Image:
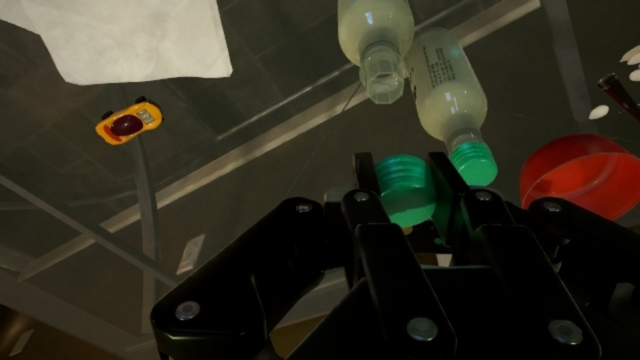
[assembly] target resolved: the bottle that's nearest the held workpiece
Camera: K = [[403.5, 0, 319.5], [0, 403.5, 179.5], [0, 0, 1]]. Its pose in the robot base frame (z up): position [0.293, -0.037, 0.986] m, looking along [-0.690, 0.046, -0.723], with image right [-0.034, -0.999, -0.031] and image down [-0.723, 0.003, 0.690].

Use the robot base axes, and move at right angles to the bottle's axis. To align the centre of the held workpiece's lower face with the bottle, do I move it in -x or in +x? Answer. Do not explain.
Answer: +x
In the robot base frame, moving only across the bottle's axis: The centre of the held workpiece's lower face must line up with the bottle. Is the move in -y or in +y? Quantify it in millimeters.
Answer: +y, 1 mm
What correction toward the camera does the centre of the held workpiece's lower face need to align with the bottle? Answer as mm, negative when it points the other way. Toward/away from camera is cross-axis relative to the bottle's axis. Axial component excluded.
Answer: 5
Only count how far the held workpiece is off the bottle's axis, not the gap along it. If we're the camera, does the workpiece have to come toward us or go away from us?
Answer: toward us
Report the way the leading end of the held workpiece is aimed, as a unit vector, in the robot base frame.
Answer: [0.02, 0.01, -1.00]
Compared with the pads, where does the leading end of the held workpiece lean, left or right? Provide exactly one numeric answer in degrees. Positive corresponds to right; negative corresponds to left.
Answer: 0.3
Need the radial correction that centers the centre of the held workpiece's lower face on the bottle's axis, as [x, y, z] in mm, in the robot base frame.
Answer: [4.6, 0.7, 0.0]
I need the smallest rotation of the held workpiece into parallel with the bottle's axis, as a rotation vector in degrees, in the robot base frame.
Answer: [-1, 1, 0]
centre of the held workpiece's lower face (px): (398, 176)
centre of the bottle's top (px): (385, 88)
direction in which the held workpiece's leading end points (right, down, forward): [0.02, -0.71, 0.71]
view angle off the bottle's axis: 31.6°
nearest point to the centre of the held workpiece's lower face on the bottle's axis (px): (398, 168)
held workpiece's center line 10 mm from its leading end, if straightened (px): (401, 193)
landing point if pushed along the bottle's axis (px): (385, 96)
